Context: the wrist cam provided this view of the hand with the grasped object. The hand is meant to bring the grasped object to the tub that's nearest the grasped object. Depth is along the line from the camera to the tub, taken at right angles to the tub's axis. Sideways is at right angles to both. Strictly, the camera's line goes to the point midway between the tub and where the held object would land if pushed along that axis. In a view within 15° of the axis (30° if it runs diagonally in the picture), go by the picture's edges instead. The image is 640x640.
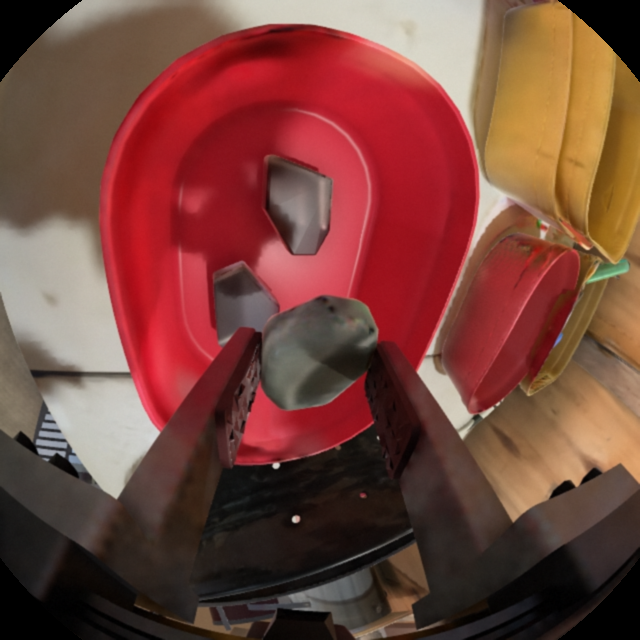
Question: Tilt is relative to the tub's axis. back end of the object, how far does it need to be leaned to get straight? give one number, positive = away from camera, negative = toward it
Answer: -7°

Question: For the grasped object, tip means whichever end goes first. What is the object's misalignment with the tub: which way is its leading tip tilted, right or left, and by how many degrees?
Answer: Right, 13 degrees

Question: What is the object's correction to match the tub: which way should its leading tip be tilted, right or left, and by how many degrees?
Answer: Left, 13 degrees
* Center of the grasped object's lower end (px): [310, 339]
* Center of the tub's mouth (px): [312, 325]
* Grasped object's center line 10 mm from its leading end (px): [315, 363]
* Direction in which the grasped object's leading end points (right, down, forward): [-0.19, -0.71, 0.67]
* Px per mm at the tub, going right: 2.8
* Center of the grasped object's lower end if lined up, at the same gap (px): [318, 336]
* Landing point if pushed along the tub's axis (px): [303, 328]
